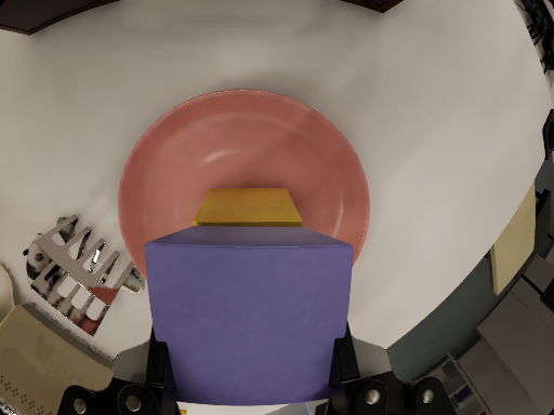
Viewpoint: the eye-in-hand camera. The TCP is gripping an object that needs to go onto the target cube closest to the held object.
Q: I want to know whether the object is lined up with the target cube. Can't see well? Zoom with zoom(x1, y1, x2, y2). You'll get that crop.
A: zoom(80, 95, 400, 415)
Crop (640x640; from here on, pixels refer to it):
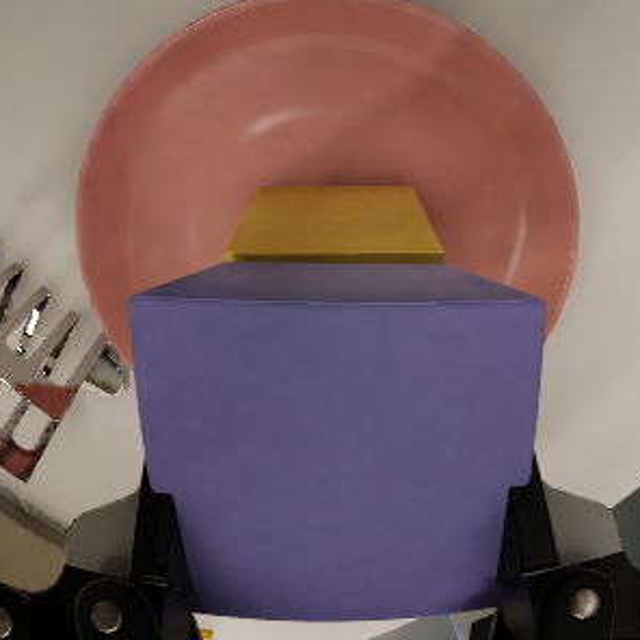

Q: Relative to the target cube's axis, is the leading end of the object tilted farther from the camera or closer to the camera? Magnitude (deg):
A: Farther, 21°

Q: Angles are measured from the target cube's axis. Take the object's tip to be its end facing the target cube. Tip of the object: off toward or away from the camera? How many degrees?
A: Away, 21°

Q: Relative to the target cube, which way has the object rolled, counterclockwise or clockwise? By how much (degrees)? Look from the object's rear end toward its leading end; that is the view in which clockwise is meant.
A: Clockwise, 1°

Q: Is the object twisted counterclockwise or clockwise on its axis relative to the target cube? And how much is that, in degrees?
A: Clockwise, 1°
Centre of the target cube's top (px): (335, 347)
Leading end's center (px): (337, 372)
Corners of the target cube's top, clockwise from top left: (221, 252), (446, 251), (429, 416), (247, 419)
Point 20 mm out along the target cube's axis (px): (336, 392)
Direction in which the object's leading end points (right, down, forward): [-0.12, 0.00, 0.99]
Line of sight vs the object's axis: 18°
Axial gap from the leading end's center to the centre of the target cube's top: 13 mm
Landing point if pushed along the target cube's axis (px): (336, 345)
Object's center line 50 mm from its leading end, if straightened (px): (342, 535)
